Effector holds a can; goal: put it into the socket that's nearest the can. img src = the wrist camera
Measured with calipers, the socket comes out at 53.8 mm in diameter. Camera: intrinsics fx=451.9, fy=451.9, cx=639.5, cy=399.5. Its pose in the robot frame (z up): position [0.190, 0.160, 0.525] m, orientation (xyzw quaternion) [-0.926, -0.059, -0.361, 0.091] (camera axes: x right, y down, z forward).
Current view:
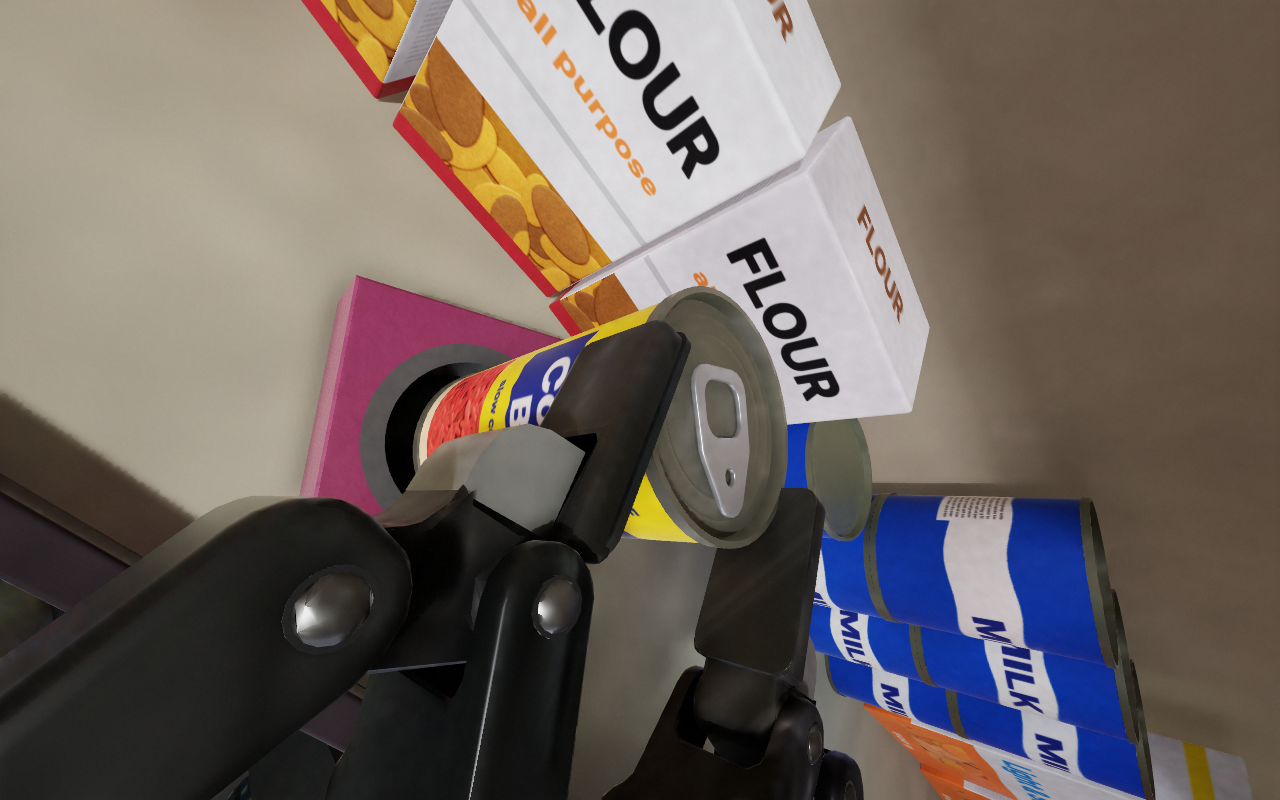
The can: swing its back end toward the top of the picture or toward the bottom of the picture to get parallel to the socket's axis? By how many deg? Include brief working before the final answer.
Leading end at (494, 449)
50 mm back along its center line: (592, 434)
If it were straight, that would be at (580, 440)
The difference has a component of 4.8 px toward the top of the picture
At about 3.82 px/mm, that's 4.8 / 3.82 = 1.3 mm
Its back end leans asin(1.3 / 50) = 1° that way, so its leading end points toward the bottom of the picture
So: Down, 1 deg

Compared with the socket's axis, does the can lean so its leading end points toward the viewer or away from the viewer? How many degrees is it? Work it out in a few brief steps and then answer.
Leading end at (494, 449)
50 mm back along its center line: (592, 434)
If it were straight, that would be at (580, 440)
The difference has a component of 13.6 px away from the viewer
At about 3.1 px/mm, that's 13.6 / 3.1 = 4.4 mm
Its back end leans asin(4.4 / 50) = 5° that way, so its leading end points toward the viewer
So: Toward, 5 deg

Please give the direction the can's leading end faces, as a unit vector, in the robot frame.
[-0.08, -0.04, -1.00]

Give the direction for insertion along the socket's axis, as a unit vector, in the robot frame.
[0.00, 0.00, -1.00]

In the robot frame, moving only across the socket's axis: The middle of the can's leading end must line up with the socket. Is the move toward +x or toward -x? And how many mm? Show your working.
Move toward the bottom of the picture ≈ -3.7 mm, along [0.23, -0.97, 0.00]
Move away from the viewer ≈ -5.1 mm, along [0.97, 0.23, 0.00]
x: -3.7 × 0.23 + -5.1 × 0.97 = -5.8 mm
So: -x, 5.8 mm

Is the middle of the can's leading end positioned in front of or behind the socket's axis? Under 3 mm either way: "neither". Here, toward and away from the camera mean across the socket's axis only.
Behind

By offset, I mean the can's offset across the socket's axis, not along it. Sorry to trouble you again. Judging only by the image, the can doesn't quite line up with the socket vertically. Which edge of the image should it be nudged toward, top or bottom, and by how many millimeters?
Top, 3.7 mm

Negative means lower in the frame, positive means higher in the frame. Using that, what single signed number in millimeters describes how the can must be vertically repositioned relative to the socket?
+3.7 mm

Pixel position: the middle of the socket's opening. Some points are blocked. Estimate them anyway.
(474, 441)

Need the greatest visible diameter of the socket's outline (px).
162 px

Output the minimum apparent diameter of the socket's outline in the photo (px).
158 px

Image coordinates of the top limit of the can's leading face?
(485, 372)

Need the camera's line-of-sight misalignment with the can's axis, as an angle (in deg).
30 deg

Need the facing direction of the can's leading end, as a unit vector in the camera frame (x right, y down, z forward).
[-0.74, 0.15, 0.66]

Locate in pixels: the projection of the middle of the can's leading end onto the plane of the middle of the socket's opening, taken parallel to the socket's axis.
(489, 450)

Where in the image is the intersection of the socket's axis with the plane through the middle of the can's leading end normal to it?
(478, 440)
